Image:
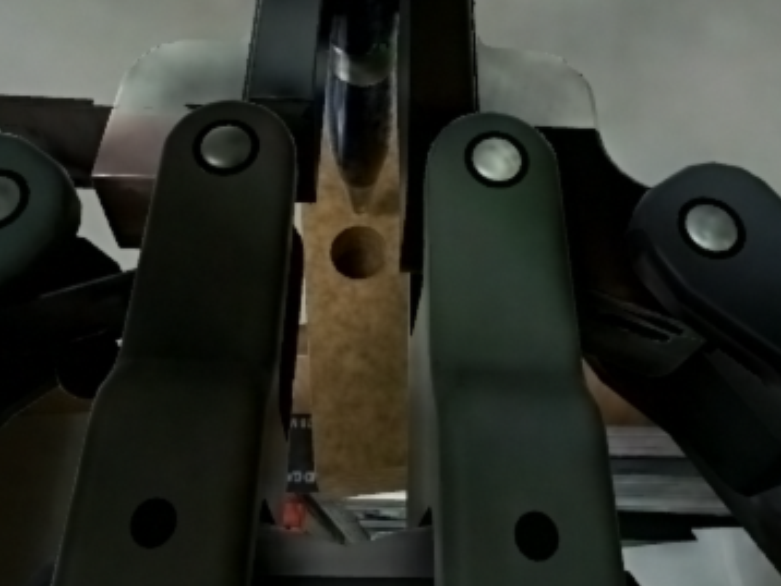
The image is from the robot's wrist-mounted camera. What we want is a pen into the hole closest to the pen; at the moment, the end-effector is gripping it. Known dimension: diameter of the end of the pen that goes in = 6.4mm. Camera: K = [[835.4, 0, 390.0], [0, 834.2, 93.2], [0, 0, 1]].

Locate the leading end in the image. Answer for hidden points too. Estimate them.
(359, 209)

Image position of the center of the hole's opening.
(359, 252)

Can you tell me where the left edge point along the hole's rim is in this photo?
(330, 253)

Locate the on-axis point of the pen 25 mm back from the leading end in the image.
(360, 146)

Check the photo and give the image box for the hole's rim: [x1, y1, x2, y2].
[330, 225, 387, 279]

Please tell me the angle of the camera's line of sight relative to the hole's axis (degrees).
24

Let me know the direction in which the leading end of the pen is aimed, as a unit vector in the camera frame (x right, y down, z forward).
[-0.03, 0.56, 0.82]

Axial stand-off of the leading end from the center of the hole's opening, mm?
5.0 mm

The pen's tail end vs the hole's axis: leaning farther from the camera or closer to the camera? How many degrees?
0 deg

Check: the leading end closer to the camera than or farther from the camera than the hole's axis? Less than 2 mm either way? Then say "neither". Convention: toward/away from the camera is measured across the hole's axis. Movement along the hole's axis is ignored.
farther

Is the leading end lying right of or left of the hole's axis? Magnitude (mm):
0.4 mm right

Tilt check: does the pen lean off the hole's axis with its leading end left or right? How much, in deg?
1 deg left
